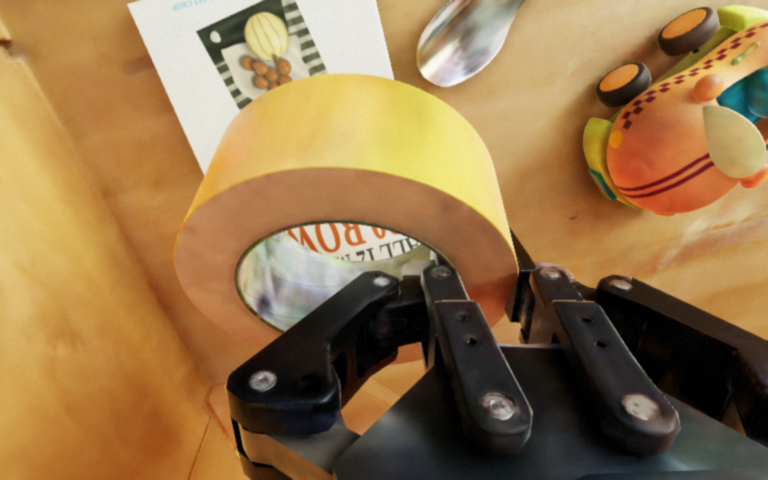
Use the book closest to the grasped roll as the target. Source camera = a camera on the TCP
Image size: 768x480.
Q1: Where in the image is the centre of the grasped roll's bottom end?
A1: [356, 205]
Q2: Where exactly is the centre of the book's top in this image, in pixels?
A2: [310, 165]
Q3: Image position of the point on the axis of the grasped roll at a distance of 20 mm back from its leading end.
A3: [352, 241]
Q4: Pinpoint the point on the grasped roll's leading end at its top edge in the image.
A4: [344, 73]
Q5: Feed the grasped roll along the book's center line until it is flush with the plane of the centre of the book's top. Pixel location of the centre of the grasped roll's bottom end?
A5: [353, 178]
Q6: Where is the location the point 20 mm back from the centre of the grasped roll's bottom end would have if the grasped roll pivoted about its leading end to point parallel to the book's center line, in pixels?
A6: [357, 222]
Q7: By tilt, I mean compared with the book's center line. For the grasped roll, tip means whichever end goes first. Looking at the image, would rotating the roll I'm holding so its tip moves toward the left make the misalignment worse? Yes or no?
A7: No
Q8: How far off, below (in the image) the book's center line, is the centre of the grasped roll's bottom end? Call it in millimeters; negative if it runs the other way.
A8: 7
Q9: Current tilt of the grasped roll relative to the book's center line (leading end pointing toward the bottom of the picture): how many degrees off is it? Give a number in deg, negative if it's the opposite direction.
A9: -25
